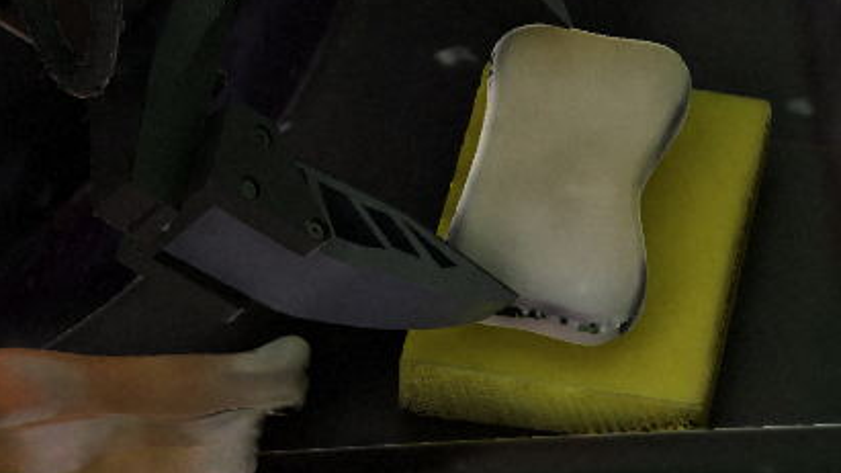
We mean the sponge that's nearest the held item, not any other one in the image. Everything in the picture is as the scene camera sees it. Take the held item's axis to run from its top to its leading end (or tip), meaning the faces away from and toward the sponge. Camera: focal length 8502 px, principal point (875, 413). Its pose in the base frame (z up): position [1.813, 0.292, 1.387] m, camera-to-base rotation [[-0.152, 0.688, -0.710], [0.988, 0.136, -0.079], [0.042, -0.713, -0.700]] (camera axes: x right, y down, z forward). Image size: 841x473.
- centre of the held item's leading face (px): (562, 204)
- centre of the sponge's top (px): (591, 225)
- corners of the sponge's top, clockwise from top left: (483, 54), (779, 94), (704, 404), (397, 362)
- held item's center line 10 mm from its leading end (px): (566, 176)
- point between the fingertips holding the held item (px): (518, 185)
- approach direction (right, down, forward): [-0.04, 0.71, 0.70]
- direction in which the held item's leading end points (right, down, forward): [-0.10, 0.63, 0.77]
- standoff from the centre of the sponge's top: 0.0089 m
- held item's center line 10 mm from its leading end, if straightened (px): (563, 172)
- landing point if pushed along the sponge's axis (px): (562, 232)
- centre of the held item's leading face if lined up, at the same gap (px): (592, 198)
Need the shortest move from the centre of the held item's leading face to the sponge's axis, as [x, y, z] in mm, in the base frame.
[-3.4, 6.4, 0.0]
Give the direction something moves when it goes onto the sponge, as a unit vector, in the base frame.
[0.00, 0.00, -1.00]
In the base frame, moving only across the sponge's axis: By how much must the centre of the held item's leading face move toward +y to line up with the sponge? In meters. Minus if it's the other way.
0.0064
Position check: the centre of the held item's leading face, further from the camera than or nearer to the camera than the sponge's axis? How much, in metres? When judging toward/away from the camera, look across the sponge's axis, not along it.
nearer, 0.0023 m
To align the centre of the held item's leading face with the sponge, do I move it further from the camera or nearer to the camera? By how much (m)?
further, 0.0023 m
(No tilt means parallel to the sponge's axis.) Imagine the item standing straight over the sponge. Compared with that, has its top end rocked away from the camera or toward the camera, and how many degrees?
Toward the camera, 6 degrees.
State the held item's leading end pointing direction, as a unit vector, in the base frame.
[-0.10, -0.08, -0.99]
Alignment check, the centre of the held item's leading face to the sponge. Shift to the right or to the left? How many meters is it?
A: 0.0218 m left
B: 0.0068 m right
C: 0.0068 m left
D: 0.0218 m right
B
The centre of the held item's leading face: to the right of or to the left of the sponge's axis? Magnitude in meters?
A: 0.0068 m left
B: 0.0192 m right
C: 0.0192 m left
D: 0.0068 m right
A
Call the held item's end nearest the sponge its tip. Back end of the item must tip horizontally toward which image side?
Left
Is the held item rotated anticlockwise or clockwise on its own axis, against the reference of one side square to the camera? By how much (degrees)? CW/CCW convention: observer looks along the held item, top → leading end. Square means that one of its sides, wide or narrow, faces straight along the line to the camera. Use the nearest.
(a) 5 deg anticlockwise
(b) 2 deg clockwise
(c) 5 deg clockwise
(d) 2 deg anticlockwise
c
